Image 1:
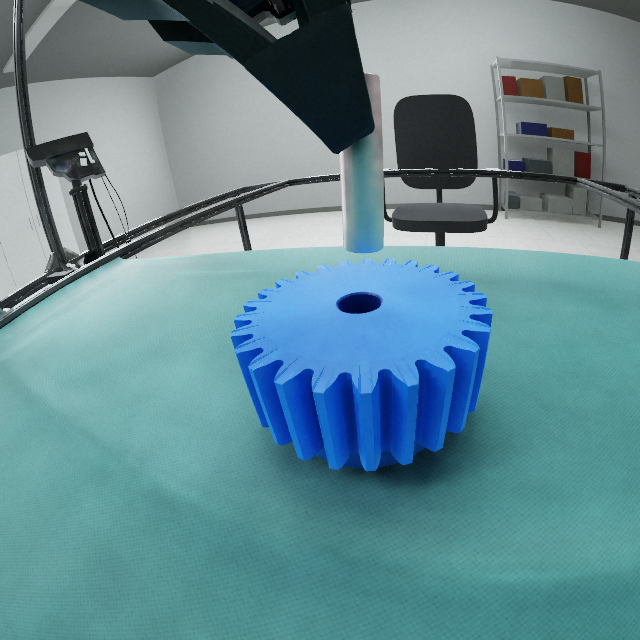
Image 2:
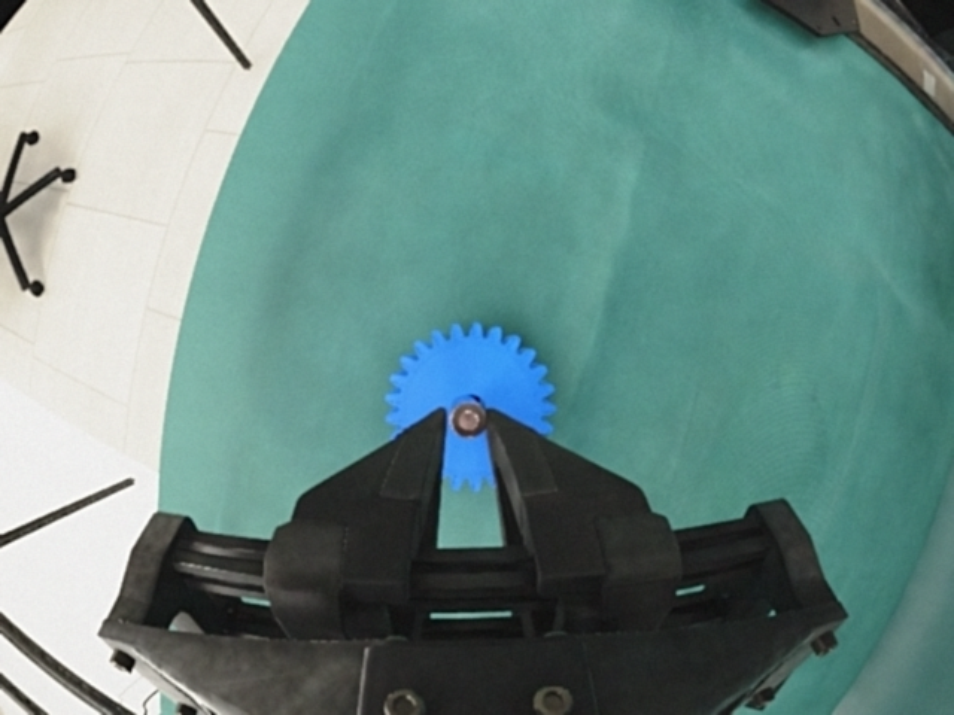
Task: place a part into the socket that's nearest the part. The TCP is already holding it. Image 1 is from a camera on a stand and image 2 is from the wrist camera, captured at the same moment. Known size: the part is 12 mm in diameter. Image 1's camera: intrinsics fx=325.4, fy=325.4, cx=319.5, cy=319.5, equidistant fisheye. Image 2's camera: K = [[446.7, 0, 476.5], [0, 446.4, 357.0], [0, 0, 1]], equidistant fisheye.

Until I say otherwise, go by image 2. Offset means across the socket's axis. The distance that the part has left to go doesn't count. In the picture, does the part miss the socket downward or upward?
It misses upward in the picture.

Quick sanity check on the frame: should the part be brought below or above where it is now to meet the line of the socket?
Below

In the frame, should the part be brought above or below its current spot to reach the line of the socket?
Below

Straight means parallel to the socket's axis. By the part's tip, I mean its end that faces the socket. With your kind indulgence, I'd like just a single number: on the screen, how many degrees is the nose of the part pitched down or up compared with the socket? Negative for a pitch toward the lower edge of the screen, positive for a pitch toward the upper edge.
-5°

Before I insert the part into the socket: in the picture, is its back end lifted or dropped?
Lifted

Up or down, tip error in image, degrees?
Down 5°

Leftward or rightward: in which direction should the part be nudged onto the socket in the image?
Rightward

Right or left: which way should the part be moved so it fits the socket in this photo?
right
